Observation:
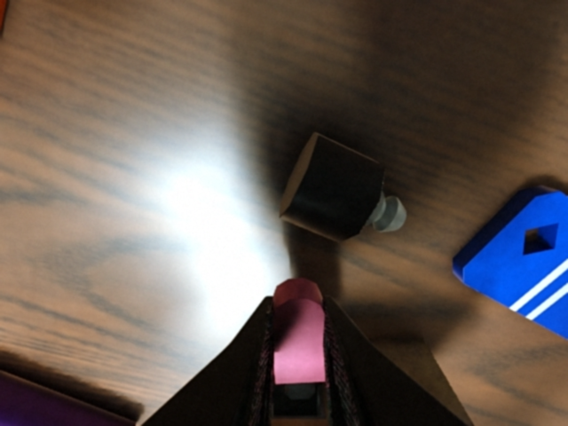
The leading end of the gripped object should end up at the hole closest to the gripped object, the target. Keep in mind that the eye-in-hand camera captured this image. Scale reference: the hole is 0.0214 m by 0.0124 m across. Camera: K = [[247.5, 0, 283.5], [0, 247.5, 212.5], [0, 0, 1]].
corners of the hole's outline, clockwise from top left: [271, 385], [317, 385], [321, 415], [269, 415]
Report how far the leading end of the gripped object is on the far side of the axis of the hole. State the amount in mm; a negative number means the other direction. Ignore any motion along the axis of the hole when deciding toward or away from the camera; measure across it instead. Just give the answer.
1.9
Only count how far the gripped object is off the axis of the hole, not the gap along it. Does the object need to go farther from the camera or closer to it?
Closer to the camera, by 1.9 mm.
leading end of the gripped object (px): [300, 393]
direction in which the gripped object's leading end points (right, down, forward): [0.04, 0.92, 0.40]
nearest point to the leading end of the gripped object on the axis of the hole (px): [294, 398]
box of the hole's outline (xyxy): [269, 385, 321, 415]
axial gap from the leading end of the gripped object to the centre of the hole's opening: 1.0 mm
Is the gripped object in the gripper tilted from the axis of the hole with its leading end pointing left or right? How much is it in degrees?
right, 1°
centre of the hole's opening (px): [294, 399]
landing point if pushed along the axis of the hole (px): [300, 395]
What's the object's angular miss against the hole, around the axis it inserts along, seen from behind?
2 degrees counterclockwise
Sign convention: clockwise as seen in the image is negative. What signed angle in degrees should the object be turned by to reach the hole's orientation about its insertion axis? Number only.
-2
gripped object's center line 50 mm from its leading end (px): [297, 307]
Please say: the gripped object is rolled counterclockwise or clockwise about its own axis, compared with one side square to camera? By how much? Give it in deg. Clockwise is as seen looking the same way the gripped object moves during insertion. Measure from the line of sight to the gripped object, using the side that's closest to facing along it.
counterclockwise, 3°
